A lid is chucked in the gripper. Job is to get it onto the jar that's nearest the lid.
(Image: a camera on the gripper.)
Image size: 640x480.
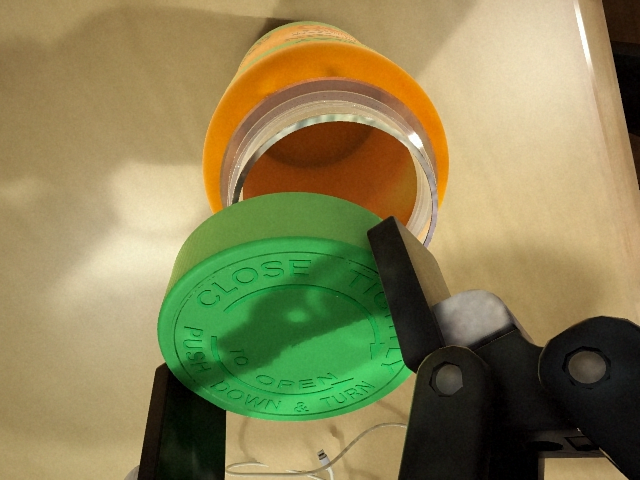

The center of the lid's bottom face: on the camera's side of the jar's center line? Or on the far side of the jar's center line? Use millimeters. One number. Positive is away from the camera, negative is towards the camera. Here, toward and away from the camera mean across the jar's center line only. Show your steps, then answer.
Leading end at x=295, y=296, jar at x=336, y=219
Gap along the axis ≈ 11.5 mm
Pushed straight on, it lands at x=294, y=275
Its miss has a component of 50.5 px away from the camera
Scale that way ≈ 2.9 px/mm
Offset = 50.5 / 2.9 = 17.4 mm
Answer: 17.4
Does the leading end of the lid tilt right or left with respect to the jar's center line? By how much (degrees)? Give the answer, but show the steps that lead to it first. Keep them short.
Leading end at x=295, y=296
10 mm back along its center line: x=295, y=321
If it were straight, that would be at x=296, y=316
The difference has a component of 1.3 px left
At about 3.69 px/mm, that's 1.3 / 3.69 = 0.4 mm
Its tail end leans asin(0.4 / 10) = 2° that way, so its leading end points right
Answer: Right, 2°
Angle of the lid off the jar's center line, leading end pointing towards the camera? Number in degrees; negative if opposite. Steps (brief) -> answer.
Leading end at x=295, y=296
10 mm back along its center line: x=295, y=321
If it were straight, that would be at x=296, y=316
The difference has a component of 5.0 px away from the camera
At about 3.0 px/mm, that's 5.0 / 3.0 = 1.7 mm
Its tail end leans asin(1.7 / 10) = 10° that way, so its leading end points towards the camera
Answer: 10
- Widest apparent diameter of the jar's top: 210 px
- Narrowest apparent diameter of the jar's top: 189 px
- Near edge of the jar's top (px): x=326, y=113
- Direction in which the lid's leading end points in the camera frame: [-0.04, -0.60, 0.80]
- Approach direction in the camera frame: [-0.07, -0.45, 0.89]
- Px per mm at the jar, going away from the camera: 3.1
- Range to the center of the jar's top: 13.6 cm
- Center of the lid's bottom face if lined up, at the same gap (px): x=340, y=237
